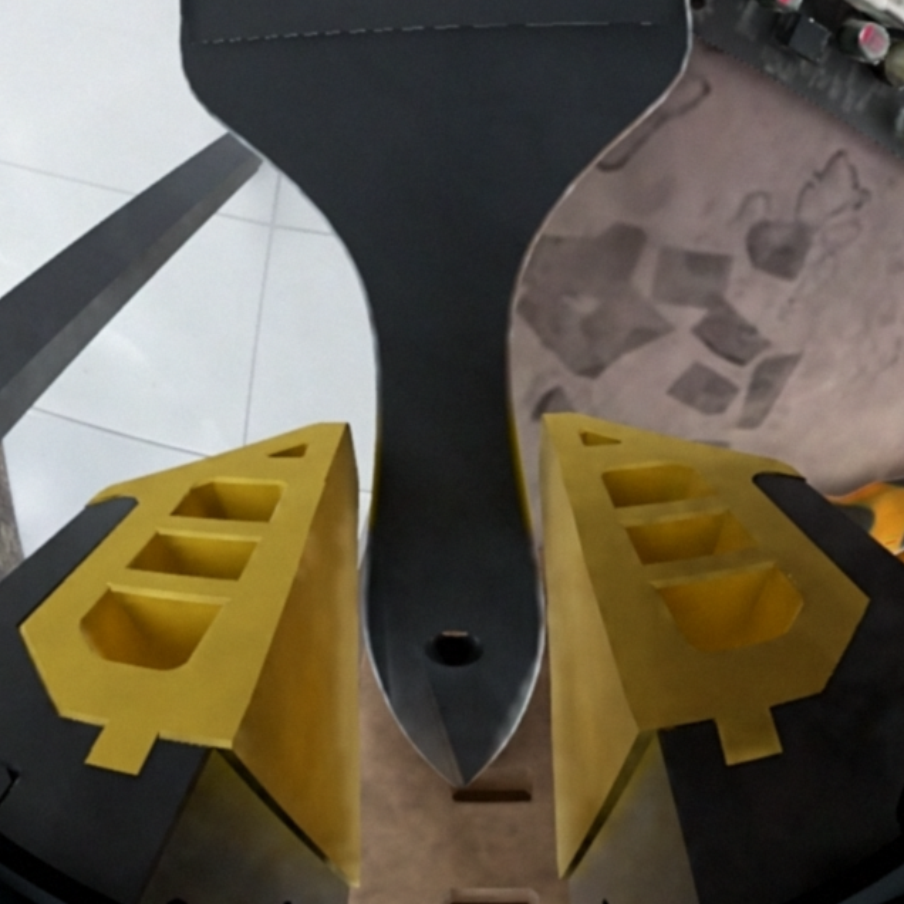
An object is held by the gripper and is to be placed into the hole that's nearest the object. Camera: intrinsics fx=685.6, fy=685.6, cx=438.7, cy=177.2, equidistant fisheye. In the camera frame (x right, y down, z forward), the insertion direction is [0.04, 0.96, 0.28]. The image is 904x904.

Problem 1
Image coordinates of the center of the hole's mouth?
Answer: [492, 784]
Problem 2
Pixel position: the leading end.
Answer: [460, 780]
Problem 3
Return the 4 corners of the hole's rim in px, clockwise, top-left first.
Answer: [450, 767], [535, 766], [536, 801], [448, 802]
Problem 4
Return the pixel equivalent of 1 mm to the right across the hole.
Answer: 4.6
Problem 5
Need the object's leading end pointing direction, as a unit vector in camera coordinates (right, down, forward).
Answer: [0.04, 0.99, 0.17]
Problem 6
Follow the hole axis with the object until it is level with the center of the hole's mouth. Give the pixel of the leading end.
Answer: [461, 788]
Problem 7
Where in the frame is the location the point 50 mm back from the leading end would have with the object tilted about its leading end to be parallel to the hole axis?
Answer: [455, 668]
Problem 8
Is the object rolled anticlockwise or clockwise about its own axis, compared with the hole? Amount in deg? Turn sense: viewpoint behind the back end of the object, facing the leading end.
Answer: anticlockwise, 1°
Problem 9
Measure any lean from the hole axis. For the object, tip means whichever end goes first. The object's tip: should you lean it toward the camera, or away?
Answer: away
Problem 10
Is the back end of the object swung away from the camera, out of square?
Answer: Yes
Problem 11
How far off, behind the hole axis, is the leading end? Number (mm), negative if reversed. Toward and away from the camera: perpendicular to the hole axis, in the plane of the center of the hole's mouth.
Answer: -1
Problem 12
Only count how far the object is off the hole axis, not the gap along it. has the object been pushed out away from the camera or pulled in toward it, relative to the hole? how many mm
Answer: pulled in toward the camera, 1 mm
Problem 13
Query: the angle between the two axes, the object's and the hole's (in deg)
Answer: 7°
